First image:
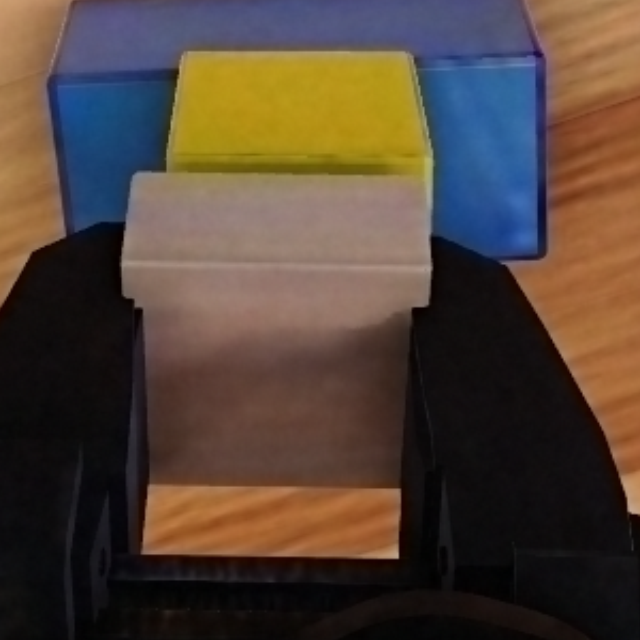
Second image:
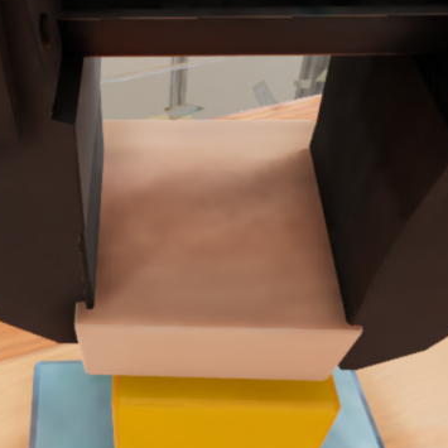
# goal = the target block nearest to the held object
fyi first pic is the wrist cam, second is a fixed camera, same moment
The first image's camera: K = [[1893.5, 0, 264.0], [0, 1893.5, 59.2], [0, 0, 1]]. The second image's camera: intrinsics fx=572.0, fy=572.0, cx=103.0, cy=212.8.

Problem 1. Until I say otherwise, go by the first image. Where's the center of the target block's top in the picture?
(299, 279)
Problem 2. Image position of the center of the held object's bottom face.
(276, 284)
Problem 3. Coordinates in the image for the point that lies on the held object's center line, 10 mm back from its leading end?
(275, 350)
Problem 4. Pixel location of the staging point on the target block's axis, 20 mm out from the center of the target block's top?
(300, 379)
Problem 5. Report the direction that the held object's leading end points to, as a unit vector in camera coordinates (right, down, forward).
[0.02, -0.56, 0.83]
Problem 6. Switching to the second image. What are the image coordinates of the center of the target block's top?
(214, 308)
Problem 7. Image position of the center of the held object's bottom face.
(198, 273)
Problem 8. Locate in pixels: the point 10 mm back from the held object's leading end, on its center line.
(205, 232)
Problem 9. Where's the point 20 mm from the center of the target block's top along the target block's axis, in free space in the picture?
(230, 202)
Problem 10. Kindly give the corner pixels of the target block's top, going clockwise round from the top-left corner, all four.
(116, 233), (296, 234), (345, 409), (109, 403)
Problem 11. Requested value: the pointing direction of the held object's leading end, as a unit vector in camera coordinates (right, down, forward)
[0.05, 0.58, 0.81]
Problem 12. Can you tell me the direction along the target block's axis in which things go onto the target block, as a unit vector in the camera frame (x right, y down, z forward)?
[0.04, 0.73, 0.68]
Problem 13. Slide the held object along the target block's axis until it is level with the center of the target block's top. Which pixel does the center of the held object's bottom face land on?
(196, 296)
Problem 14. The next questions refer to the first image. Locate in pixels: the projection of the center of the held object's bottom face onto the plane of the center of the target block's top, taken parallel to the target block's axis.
(277, 261)
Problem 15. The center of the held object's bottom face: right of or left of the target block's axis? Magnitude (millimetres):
left, 2.4 mm
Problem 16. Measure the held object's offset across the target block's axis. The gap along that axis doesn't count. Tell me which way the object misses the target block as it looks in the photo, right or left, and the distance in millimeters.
Left, 2.4 millimeters
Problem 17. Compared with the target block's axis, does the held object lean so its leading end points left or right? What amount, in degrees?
0°
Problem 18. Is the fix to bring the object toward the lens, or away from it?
Away from the lens, 2.2 mm.
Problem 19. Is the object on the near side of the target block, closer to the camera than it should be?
Yes
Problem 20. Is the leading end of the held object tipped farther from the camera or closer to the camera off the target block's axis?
closer
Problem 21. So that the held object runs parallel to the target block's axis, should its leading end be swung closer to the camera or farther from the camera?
farther
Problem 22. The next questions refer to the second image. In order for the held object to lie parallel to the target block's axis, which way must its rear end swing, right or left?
left
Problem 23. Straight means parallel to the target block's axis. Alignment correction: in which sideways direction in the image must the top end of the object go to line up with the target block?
Left
